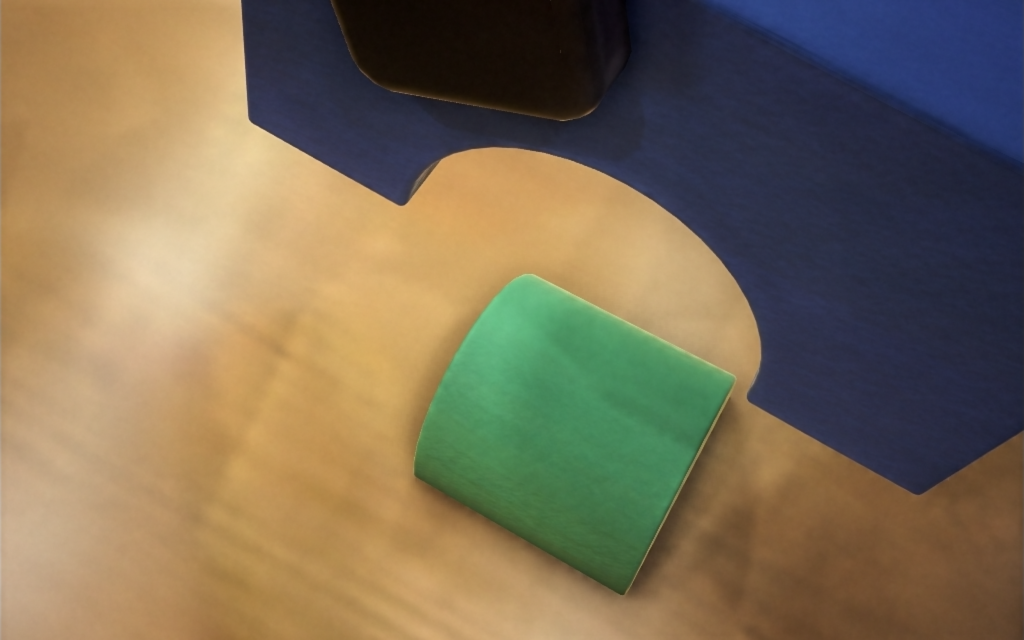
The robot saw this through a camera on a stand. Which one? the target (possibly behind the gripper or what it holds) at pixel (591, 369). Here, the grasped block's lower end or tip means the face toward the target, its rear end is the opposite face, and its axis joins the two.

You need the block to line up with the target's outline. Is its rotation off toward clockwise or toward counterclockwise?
It's off toward counterclockwise.
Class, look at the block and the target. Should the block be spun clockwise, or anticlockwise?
clockwise
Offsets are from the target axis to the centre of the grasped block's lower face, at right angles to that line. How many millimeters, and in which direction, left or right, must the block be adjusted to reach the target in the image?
1 mm, left
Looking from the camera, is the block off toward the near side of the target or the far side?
Far side
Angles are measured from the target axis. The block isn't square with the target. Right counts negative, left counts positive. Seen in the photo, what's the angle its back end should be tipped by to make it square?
9°
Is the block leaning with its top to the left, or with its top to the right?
Top to the right
